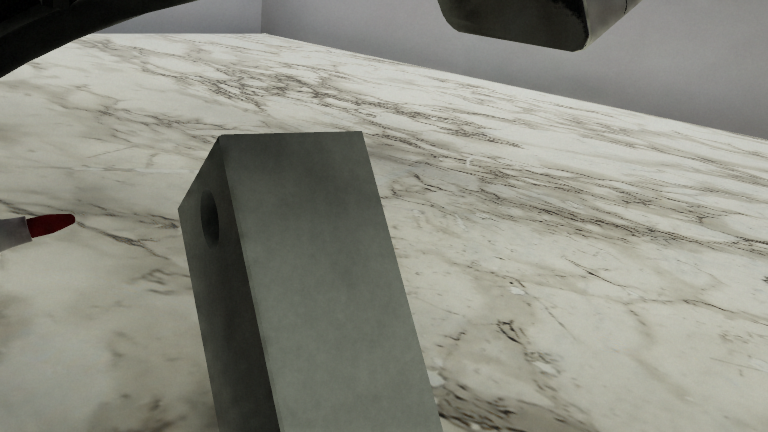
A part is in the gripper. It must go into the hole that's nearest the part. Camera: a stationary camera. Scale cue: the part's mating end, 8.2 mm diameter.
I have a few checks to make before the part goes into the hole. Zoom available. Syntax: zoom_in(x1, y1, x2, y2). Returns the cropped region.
zoom_in(0, 120, 280, 400)
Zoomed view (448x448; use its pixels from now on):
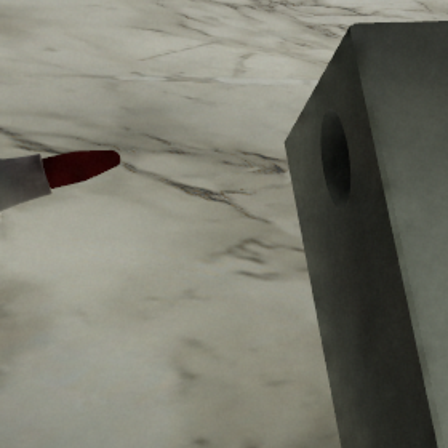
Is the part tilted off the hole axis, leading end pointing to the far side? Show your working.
If it were straight, the part would be seen about 87° from end-on
It's seen about 92° from end-on
Its tail end leans 92 - 87 = 5° to the far side, so its leading end points to the near side
Final answer: No
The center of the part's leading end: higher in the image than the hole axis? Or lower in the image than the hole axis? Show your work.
Leading end at (120, 156), hole at (335, 159)
Gap along the axis ≈ 22.9 mm
Pushed straight in, it lands at (331, 136)
Its miss has a component of 22.5 px toward the top of the picture
Scale that way ≈ 8.12 px/mm
Offset = 22.5 / 8.12 = 2.8 mm
Final answer: Higher
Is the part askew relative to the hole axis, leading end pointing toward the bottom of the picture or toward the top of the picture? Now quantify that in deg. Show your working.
Leading end at (120, 156)
10 mm back along its center line: (13, 181)
If it were straight, that would be at (9, 167)
The difference has a component of 14.4 px toward the bottom of the picture
At about 9.68 px/mm, that's 14.4 / 9.68 = 1.5 mm
Its tail end leans asin(1.5 / 10) = 9° that way, so its leading end points toward the top of the picture
Final answer: 9° up
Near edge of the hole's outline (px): (349, 158)
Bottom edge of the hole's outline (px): (340, 209)
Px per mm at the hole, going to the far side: 2.2
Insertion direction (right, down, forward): [0.83, -0.11, 0.54]
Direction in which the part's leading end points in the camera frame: [0.85, -0.25, 0.45]
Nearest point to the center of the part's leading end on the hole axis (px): (123, 182)
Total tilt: 10°
